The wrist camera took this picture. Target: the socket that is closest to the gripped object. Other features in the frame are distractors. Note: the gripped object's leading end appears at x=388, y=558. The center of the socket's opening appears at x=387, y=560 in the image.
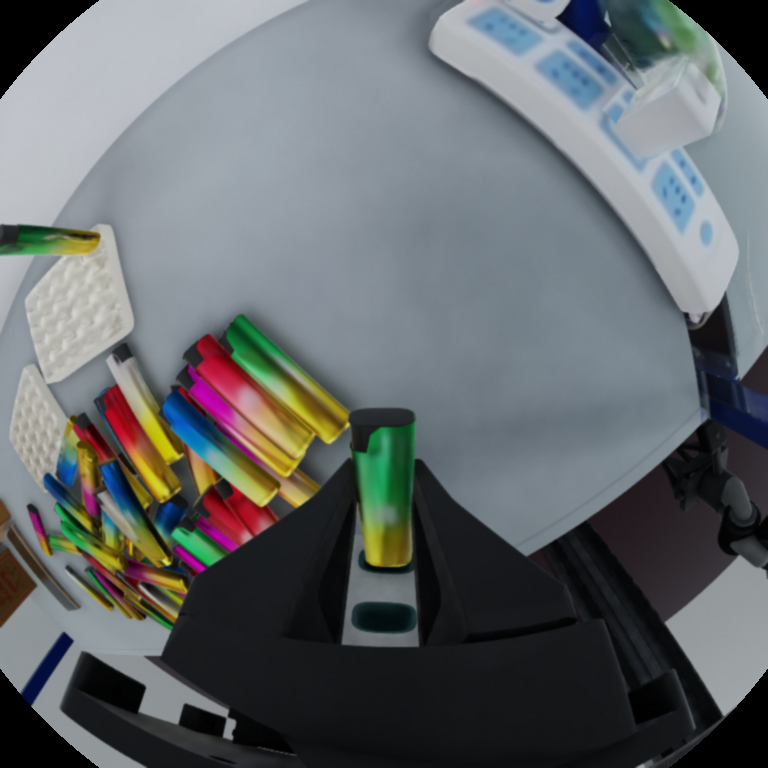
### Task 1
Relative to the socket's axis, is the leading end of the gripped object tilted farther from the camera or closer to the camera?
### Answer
Farther
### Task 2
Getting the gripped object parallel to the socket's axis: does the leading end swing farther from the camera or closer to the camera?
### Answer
Closer
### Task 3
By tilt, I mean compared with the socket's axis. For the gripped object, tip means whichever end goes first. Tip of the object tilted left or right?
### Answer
Right
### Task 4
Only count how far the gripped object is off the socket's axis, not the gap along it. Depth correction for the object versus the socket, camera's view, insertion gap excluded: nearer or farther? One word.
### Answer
farther
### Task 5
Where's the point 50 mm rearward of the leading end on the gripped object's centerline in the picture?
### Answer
x=384, y=486
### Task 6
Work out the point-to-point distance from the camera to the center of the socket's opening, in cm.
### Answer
16.9 cm
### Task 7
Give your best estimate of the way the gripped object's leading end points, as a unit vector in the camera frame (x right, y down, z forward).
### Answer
[0.04, 0.88, 0.47]
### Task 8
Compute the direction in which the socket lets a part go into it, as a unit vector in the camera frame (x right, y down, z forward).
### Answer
[-0.05, 0.89, 0.45]
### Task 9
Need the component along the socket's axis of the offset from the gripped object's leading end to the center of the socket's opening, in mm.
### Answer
8.2 mm
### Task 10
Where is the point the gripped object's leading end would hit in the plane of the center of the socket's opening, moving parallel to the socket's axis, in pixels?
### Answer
x=387, y=567
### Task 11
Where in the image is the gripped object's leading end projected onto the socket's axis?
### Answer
x=388, y=551
